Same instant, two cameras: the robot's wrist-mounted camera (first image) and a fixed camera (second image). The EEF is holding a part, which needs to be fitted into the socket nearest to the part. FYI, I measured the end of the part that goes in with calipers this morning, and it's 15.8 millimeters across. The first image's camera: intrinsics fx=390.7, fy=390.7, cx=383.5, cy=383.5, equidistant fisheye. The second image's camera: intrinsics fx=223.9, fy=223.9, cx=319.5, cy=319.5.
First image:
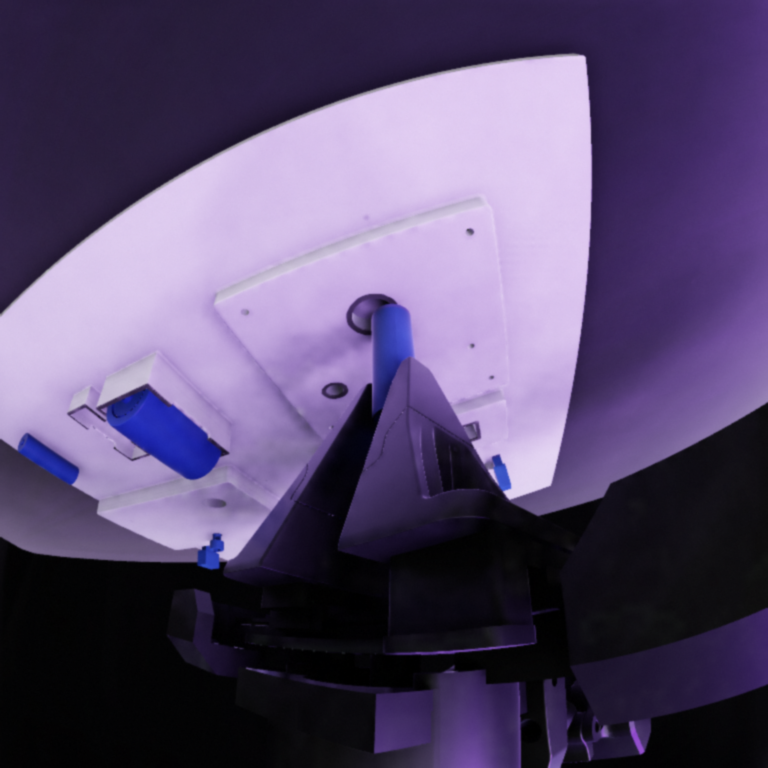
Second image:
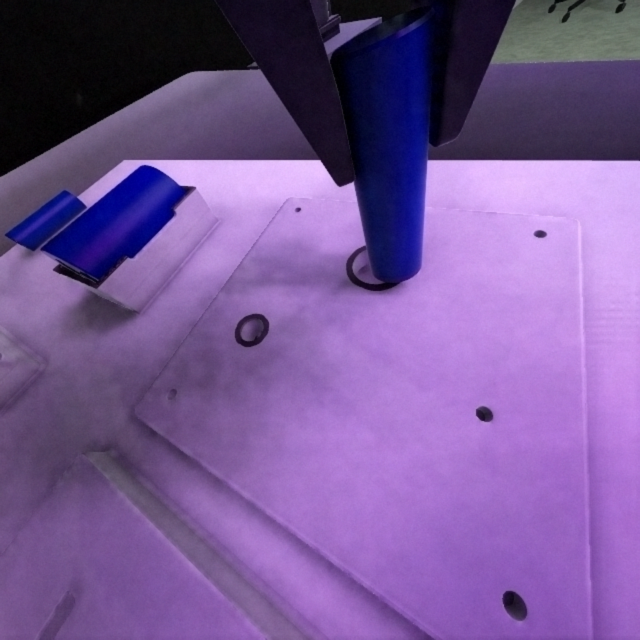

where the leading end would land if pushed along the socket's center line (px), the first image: (389, 313)
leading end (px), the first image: (391, 318)
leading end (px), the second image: (395, 265)
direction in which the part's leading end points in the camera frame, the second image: [0.31, 0.53, 0.78]
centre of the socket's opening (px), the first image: (373, 315)
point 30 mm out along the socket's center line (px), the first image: (385, 369)
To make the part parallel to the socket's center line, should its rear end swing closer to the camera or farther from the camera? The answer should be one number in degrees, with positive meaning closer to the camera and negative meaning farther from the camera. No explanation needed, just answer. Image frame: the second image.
3
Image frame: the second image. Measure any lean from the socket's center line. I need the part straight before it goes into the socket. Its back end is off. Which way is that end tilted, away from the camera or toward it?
Away from the camera.
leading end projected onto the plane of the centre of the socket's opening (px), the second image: (394, 272)
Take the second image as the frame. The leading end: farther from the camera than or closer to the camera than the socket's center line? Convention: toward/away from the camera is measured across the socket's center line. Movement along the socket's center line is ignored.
closer
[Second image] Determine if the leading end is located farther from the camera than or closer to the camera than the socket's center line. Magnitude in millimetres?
3 mm closer
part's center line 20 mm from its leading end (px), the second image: (391, 208)
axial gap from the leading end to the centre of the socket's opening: 3 mm
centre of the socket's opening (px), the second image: (376, 264)
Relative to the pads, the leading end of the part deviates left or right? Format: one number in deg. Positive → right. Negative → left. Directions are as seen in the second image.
-1
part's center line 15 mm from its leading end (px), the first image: (393, 344)
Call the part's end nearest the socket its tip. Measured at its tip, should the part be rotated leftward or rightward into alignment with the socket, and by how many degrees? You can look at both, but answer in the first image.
Leftward, 7°
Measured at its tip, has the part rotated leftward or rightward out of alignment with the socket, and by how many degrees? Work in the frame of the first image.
Rightward, 7°
